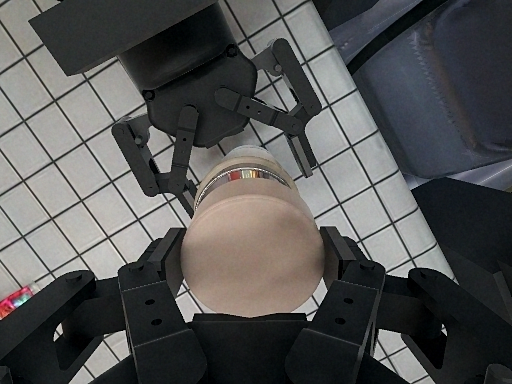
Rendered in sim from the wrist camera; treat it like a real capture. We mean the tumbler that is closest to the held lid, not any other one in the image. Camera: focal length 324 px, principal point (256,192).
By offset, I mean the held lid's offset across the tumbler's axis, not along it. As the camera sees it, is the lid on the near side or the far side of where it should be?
the far side

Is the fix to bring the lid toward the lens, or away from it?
Toward the lens, 6.8 mm.

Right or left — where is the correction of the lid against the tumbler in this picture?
Left

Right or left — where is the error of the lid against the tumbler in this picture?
Right

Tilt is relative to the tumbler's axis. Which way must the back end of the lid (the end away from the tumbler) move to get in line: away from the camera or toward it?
Toward it

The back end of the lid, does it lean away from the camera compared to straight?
Yes

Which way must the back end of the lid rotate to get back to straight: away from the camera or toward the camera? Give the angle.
Toward the camera, 9°
